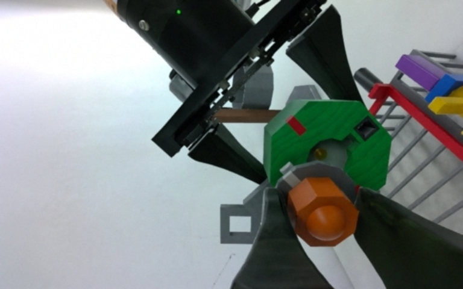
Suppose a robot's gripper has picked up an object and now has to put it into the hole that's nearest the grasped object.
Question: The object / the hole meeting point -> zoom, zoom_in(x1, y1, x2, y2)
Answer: zoom_in(230, 80, 410, 260)
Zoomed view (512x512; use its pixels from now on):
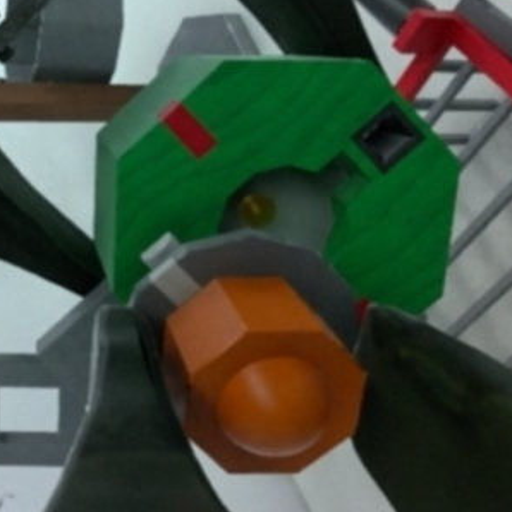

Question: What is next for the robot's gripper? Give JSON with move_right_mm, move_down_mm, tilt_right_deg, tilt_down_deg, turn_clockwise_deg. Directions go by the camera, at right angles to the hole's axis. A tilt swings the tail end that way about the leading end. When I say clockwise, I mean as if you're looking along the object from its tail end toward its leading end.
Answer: {"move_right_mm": 15.0, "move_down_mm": -12.1, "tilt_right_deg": -1, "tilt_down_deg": -9, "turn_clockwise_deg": 0}

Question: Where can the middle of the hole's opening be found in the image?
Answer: [283, 229]

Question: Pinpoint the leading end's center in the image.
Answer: [213, 299]

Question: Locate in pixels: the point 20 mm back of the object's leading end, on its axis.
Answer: [247, 359]

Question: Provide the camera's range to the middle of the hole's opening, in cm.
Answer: 15.0 cm

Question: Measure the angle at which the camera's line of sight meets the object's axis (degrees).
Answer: 33

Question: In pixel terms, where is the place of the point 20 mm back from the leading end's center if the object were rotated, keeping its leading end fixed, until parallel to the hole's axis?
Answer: [246, 343]

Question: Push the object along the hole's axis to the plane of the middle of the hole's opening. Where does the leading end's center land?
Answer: [203, 287]
